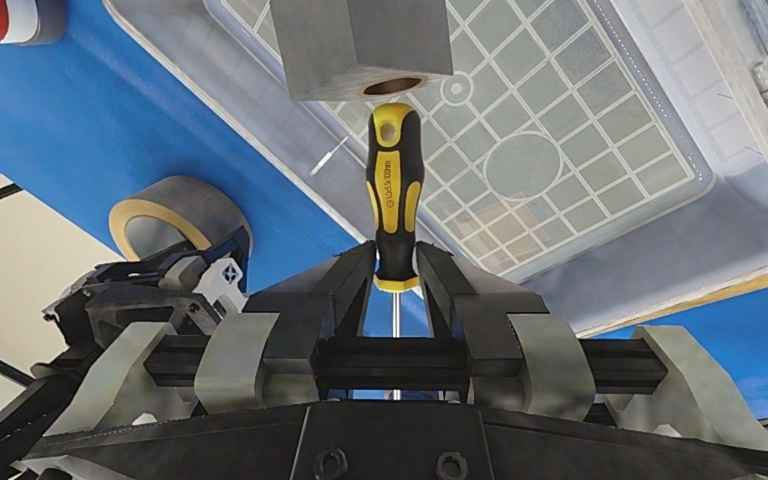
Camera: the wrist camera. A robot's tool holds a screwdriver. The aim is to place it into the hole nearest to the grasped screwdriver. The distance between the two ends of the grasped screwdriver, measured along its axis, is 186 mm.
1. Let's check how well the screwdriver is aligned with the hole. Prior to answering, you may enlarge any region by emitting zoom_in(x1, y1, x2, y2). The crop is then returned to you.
zoom_in(310, 0, 610, 300)
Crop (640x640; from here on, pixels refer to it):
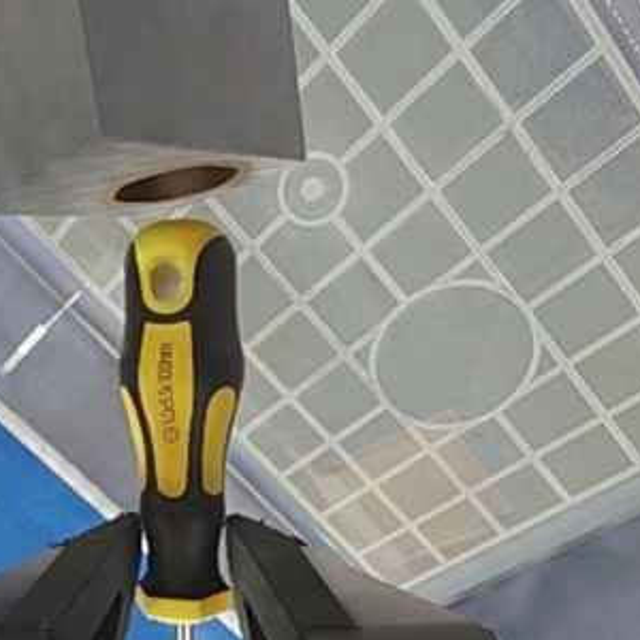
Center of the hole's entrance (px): [175, 185]
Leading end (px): [180, 220]
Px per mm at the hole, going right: 4.8
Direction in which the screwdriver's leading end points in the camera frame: [-0.01, -0.98, -0.21]
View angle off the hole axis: 78.1°
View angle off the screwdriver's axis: 79.3°
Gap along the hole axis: 6.9 mm
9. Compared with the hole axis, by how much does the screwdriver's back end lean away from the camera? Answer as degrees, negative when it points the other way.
-1.4
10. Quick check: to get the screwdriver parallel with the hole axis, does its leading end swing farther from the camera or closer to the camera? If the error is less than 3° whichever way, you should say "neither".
neither
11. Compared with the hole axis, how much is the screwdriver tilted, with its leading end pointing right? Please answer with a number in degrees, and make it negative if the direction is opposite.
9.1
